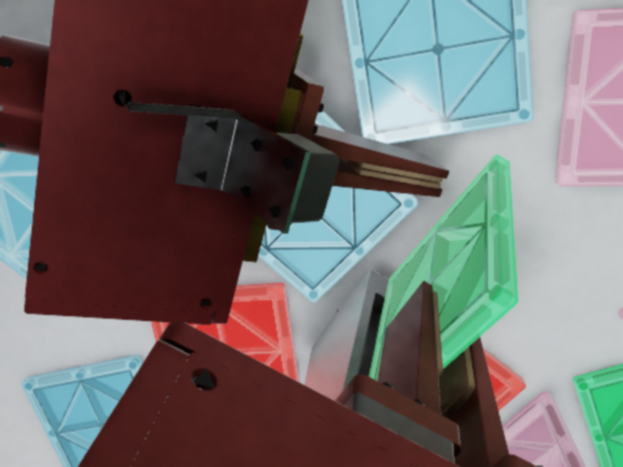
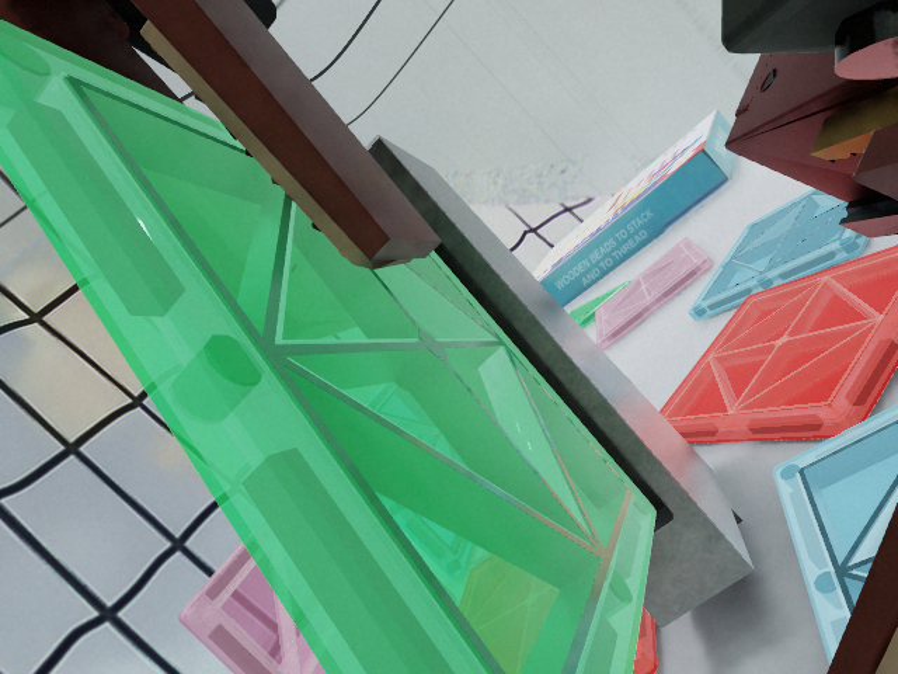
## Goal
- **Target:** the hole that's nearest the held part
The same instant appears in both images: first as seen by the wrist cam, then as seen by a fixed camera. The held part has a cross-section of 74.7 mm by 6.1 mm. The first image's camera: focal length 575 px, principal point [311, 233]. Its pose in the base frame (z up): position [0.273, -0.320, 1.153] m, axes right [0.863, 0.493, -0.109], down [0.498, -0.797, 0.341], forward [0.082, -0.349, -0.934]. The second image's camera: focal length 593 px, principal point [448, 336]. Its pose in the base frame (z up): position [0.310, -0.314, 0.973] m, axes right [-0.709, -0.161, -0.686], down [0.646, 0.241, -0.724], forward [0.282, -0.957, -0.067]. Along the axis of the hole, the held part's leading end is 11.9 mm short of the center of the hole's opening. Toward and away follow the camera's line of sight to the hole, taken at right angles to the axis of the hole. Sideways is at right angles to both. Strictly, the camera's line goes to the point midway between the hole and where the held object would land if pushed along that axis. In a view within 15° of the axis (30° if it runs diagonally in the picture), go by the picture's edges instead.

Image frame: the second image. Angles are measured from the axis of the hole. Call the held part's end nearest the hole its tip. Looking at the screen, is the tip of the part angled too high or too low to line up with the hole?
Too low
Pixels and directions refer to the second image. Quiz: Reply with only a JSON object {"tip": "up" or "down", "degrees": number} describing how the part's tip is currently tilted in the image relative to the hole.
{"tip": "down", "degrees": 3}
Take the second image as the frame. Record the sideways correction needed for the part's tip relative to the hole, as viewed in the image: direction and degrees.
Left, 3°
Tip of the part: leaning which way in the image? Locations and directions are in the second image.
Right
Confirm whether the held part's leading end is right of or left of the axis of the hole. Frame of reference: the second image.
Left
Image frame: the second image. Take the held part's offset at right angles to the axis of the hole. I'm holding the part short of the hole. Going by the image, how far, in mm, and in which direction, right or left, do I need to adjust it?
2.1 mm, right
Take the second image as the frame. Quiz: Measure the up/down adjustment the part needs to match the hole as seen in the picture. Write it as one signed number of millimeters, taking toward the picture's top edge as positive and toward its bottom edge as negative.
-4.8 mm
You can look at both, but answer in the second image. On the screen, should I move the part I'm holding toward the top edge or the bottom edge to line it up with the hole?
bottom
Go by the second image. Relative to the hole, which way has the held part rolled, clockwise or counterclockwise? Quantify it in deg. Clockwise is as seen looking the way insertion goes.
Counterclockwise, 1°
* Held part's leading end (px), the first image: [382, 344]
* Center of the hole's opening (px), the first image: [371, 355]
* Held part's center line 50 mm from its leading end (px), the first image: [458, 264]
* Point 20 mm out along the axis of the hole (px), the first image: [398, 325]
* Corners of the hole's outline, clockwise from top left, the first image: [375, 292], [391, 301], [367, 438], [346, 426]
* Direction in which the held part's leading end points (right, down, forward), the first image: [-0.43, 0.65, 0.62]
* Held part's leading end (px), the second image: [501, 353]
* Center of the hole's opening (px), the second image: [526, 372]
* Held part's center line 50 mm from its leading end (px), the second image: [365, 366]
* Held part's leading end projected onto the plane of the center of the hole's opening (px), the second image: [515, 348]
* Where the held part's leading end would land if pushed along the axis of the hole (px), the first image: [366, 362]
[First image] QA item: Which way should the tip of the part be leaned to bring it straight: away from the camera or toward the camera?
The tip should be leaned 4° toward the camera.
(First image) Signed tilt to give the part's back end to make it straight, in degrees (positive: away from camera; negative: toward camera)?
+4°
